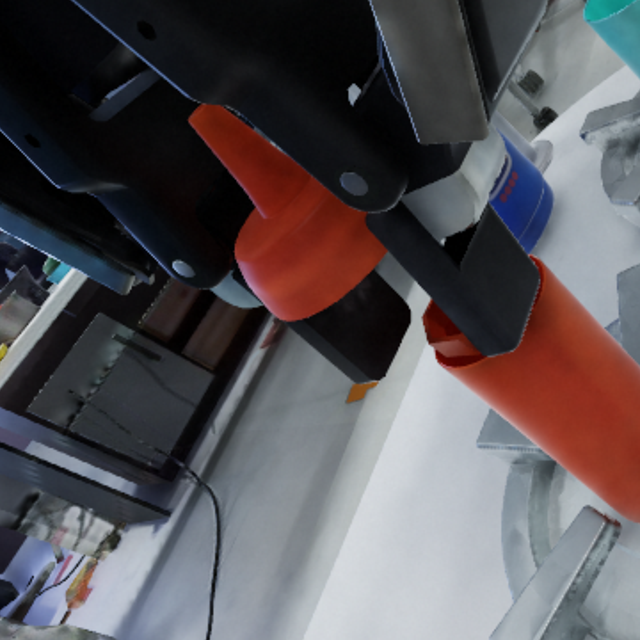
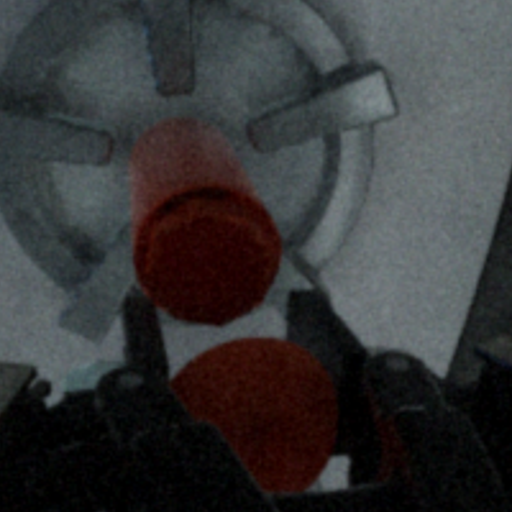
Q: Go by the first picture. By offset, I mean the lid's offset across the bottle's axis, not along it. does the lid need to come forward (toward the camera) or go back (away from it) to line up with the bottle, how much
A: back, 13.4 mm

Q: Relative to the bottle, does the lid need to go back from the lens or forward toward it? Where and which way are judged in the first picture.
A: Back from the lens, 13.4 mm.

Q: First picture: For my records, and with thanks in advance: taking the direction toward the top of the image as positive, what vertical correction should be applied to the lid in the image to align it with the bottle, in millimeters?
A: +7.8 mm

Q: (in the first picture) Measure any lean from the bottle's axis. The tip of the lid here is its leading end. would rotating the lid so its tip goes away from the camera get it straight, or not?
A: no

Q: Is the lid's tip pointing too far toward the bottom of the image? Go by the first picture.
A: Yes

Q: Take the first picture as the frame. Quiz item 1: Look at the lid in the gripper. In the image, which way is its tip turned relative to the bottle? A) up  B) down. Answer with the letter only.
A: B
